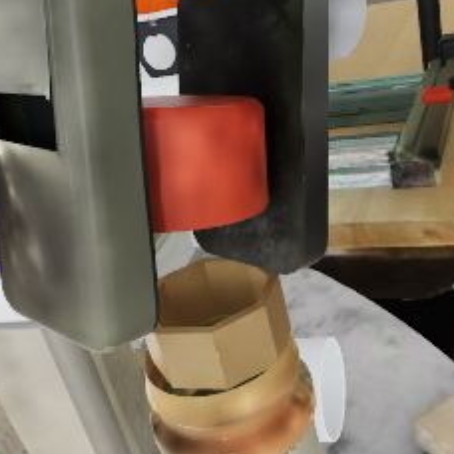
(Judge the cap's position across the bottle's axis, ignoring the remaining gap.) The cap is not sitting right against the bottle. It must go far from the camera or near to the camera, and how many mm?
Far from the camera, by 4.7 mm.
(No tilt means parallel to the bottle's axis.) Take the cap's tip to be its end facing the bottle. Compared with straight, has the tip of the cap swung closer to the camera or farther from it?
closer
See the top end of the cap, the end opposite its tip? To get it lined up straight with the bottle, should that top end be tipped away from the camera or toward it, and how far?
Toward the camera, 9 degrees.
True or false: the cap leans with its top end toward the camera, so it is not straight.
False
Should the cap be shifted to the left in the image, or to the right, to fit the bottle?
It should be shifted to the right.
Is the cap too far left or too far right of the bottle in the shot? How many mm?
Left, 1.1 mm
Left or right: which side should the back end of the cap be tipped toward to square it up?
Left
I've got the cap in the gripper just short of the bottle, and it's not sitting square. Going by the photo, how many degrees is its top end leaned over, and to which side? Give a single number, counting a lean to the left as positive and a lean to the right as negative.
-13°
